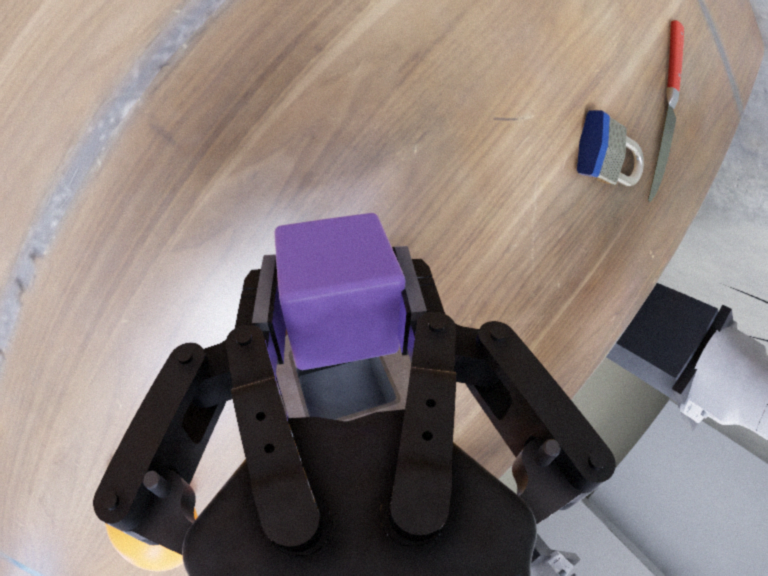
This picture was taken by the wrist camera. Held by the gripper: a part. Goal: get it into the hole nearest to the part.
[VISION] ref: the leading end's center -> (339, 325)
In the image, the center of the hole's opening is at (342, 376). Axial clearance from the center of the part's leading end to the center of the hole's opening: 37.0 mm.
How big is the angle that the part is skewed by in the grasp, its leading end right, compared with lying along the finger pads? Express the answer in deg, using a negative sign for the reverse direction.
0
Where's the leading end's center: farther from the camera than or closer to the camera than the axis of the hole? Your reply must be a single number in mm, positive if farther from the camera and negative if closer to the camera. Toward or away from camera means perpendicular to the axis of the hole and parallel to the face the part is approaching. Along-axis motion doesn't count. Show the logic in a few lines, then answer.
Leading end at (339, 325), hole at (342, 376)
Gap along the axis ≈ 37.0 mm
Pushed straight in, it lands at (343, 369)
Its miss has a component of 6.3 px farther from the camera
Scale that way ≈ 1.74 px/mm
Offset = 6.3 / 1.74 = 3.6 mm
=> 3.6
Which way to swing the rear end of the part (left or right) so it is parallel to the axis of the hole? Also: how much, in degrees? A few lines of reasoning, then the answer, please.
Leading end at (339, 325)
30 mm back along its center line: (335, 272)
If it were straight, that would be at (336, 275)
The difference has a component of 1.0 px left
At about 2.72 px/mm, that's 1.0 / 2.72 = 0.4 mm
Its rear end leans asin(0.4 / 30) = 1° that way, so its leading end points right
=> Right, 1°
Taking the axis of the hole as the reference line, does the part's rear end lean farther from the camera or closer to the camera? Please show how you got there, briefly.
Leading end at (339, 325)
30 mm back along its center line: (335, 272)
If it were straight, that would be at (336, 275)
The difference has a component of 3.4 px farther from the camera
At about 1.95 px/mm, that's 3.4 / 1.95 = 1.7 mm
Its rear end leans asin(1.7 / 30) = 3° that way, so its leading end points closer to the camera
=> Farther
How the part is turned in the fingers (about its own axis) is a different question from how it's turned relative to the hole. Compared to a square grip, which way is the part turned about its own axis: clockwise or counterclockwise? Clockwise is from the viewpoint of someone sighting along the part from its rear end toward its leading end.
Counterclockwise
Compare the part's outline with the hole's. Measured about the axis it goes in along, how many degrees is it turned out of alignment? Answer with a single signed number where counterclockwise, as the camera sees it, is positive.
-6 degrees
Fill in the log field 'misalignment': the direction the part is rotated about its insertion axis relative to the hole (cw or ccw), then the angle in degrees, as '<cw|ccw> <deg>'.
cw 6
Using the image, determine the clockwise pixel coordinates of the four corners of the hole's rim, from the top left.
(291, 352), (368, 332), (397, 399), (312, 425)
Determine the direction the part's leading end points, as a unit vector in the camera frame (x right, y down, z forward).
[-0.03, 0.71, 0.70]
